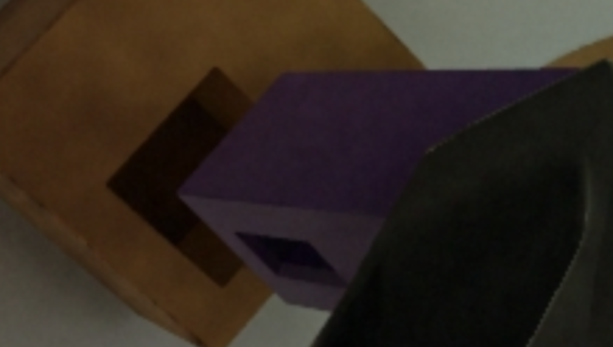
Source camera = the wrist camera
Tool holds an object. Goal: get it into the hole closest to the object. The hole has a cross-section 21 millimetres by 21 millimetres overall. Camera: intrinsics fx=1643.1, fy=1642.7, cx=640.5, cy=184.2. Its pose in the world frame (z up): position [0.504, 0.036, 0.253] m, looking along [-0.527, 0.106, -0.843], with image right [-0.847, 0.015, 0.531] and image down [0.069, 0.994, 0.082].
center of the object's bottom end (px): (277, 187)
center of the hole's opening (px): (219, 178)
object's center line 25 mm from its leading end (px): (390, 197)
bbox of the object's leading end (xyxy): [171, 74, 374, 299]
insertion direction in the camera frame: [-0.53, -0.08, 0.84]
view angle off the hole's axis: 18°
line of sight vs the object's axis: 29°
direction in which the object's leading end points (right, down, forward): [-0.66, -0.04, 0.75]
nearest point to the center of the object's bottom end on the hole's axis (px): (274, 191)
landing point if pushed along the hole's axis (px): (221, 173)
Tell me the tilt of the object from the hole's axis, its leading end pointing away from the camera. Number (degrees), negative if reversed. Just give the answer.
-8
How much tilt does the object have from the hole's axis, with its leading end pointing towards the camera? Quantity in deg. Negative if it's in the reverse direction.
+8
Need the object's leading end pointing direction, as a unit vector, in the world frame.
[0.16, 0.03, -0.99]
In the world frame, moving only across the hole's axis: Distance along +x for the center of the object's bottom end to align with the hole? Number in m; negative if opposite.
+0.0004
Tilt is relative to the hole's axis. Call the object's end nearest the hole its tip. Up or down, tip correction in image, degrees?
Up 4°
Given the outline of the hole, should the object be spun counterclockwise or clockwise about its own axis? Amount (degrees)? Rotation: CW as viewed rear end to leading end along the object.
counterclockwise, 2°
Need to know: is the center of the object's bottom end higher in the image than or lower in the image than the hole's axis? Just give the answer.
higher
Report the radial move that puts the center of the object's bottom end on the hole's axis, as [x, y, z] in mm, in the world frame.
[0.4, 0.5, 0.0]
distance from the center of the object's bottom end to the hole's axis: 0.0007 m
